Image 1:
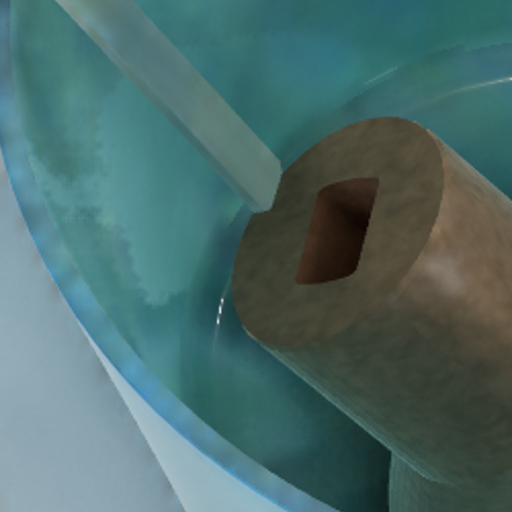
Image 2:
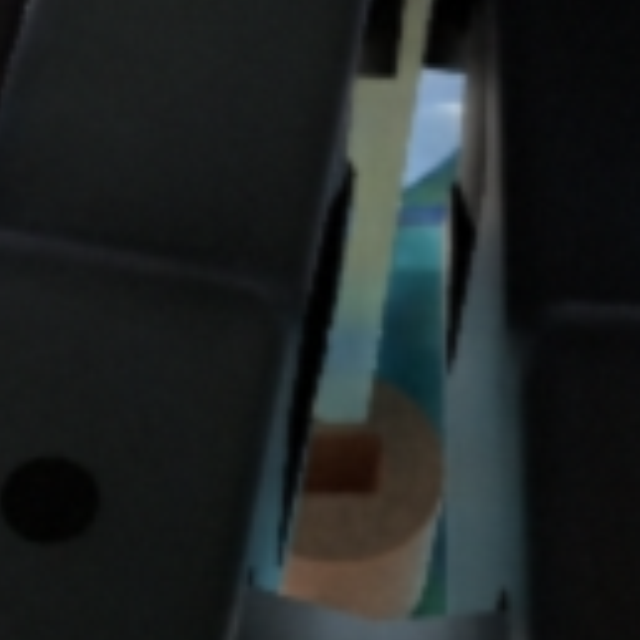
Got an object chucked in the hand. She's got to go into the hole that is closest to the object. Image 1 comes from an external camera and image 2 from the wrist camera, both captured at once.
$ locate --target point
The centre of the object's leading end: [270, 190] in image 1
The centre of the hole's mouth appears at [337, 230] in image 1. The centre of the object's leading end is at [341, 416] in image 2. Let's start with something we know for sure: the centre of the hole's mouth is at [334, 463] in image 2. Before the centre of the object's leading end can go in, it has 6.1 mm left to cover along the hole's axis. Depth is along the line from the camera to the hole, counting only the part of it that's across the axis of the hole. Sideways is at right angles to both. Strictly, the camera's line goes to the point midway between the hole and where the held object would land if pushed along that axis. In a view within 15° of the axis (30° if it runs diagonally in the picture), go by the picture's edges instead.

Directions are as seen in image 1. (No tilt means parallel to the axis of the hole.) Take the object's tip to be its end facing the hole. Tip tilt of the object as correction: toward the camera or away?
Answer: As correction, the tip should be tilted 8° toward the camera.
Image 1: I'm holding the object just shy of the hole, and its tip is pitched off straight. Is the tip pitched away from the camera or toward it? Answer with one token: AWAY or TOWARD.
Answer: AWAY
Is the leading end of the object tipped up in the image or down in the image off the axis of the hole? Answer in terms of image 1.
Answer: Down
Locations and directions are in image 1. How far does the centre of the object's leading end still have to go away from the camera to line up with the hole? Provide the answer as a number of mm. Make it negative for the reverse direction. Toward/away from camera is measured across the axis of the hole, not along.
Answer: -1.7
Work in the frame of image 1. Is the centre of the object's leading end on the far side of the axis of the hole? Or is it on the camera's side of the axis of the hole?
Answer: Far side
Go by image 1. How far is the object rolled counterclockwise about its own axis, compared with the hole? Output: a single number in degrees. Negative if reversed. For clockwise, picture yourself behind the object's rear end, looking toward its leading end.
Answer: -3
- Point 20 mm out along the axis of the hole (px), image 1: [174, 94]
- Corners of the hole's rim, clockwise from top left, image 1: [319, 186], [382, 171], [355, 275], [292, 289]
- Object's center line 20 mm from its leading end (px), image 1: [137, 50]
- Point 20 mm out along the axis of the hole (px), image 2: [347, 361]
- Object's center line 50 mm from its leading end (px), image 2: [371, 200]
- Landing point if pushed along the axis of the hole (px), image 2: [337, 446]
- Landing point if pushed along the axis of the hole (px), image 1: [319, 231]
